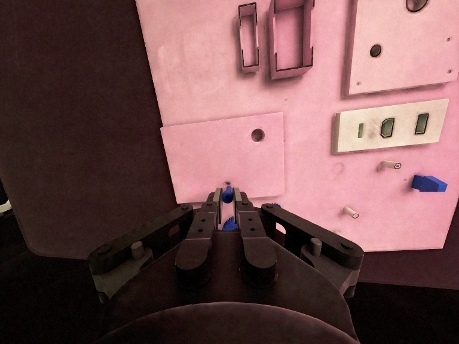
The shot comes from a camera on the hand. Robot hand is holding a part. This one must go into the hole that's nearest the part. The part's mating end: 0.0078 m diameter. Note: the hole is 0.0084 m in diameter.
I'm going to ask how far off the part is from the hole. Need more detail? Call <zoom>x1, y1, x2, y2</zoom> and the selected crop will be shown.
<zoom>180, 140, 280, 240</zoom>
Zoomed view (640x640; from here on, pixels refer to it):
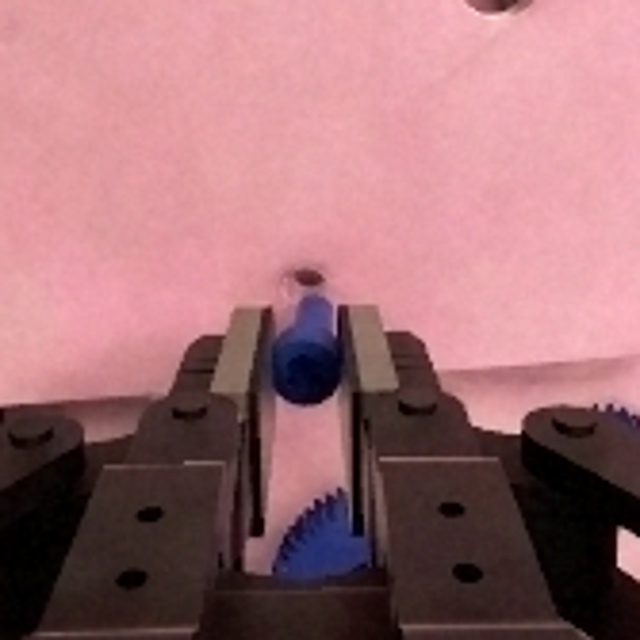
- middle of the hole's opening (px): [305, 288]
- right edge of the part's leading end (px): [334, 315]
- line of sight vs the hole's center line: 20 deg
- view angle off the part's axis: 23 deg
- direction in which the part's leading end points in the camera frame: [0.06, -0.27, 0.96]
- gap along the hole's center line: 12 mm
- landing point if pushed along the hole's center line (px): [318, 290]
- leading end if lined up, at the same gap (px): [301, 309]
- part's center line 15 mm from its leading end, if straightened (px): [310, 343]
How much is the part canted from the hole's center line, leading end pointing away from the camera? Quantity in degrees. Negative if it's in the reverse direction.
-1
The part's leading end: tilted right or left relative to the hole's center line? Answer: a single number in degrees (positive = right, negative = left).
0
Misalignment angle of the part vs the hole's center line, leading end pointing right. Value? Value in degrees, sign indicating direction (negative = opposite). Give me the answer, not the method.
0
